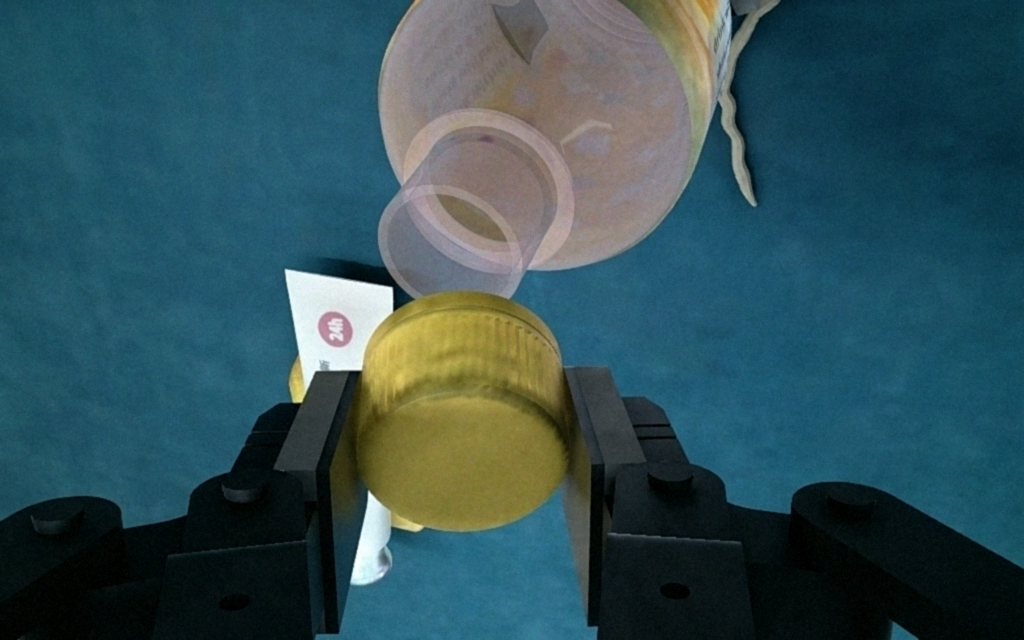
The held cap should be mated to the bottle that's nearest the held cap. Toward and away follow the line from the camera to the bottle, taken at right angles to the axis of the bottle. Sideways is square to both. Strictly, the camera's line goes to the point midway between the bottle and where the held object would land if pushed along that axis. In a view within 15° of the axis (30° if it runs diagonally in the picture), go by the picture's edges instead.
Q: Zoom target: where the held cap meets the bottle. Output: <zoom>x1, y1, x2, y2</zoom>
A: <zoom>320, 70, 790, 540</zoom>
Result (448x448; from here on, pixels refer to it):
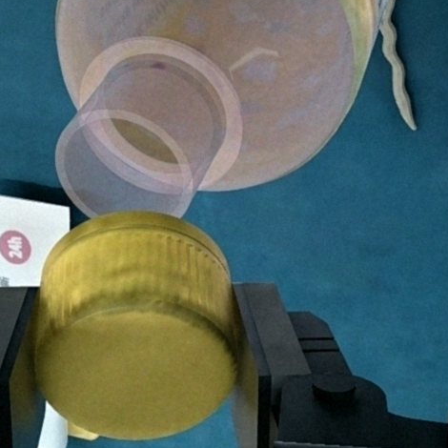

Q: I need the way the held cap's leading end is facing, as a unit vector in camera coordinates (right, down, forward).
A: [-0.04, -0.62, 0.78]

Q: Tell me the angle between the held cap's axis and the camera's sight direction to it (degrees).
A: 41.2°

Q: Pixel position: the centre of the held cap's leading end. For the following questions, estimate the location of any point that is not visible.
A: (135, 286)

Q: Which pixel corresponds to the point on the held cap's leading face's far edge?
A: (99, 348)

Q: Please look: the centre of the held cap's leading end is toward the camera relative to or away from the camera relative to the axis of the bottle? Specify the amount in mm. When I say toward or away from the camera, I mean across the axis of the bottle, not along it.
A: Away, 3.6 mm

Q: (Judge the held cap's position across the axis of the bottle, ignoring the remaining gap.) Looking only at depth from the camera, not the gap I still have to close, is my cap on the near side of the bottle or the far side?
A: It's on the far side.

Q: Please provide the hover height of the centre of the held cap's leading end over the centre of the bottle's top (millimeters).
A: 18.2 mm

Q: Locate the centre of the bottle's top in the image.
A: (122, 174)

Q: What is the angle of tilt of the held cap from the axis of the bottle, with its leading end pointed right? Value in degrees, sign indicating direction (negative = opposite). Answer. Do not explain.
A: -18.9

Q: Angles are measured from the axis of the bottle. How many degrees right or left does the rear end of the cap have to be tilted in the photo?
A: 18.9° left.

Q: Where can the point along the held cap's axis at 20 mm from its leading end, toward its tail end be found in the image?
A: (136, 376)

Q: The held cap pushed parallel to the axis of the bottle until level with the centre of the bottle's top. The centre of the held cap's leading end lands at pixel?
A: (171, 223)
